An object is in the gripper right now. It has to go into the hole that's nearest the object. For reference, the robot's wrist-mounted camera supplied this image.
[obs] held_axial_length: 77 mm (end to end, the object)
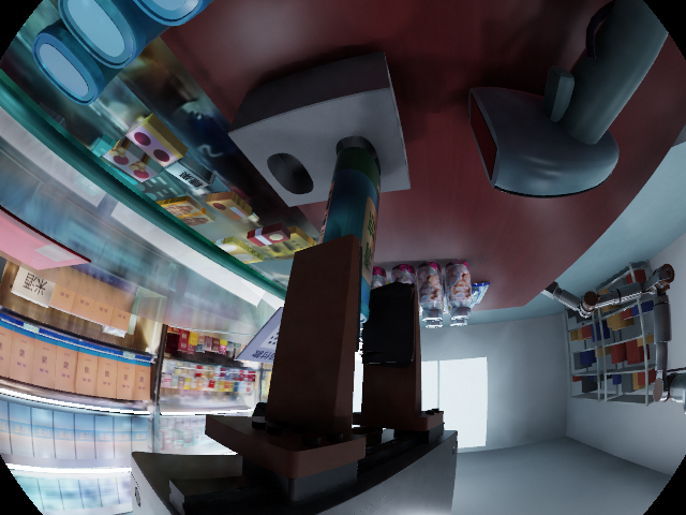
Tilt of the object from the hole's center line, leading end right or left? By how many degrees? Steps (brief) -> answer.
Leading end at [359, 172]
30 mm back along its center line: [353, 218]
If it were straight, that would be at [359, 219]
The difference has a component of 6.2 px left
At about 2.05 px/mm, that's 6.2 / 2.05 = 3.0 mm
Its rear end leans asin(3.0 / 30) = 6° that way, so its leading end points right
So: Right, 6°

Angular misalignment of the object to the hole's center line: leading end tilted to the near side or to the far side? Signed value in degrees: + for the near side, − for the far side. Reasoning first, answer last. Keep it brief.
Leading end at [359, 172]
30 mm back along its center line: [353, 218]
If it were straight, that would be at [359, 219]
The difference has a component of 0.3 px to the near side
At about 1.07 px/mm, that's 0.3 / 1.07 = 0.3 mm
Its rear end leans asin(0.3 / 30) = 1° that way, so its leading end points to the far side
So: -1

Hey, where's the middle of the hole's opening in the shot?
[359, 162]

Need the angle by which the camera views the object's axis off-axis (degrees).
49°

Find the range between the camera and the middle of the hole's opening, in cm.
15.6 cm

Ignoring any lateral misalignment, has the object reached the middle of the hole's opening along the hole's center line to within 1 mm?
No

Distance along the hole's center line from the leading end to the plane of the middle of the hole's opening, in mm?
7.8 mm

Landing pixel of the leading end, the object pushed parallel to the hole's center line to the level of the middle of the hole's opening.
[359, 162]
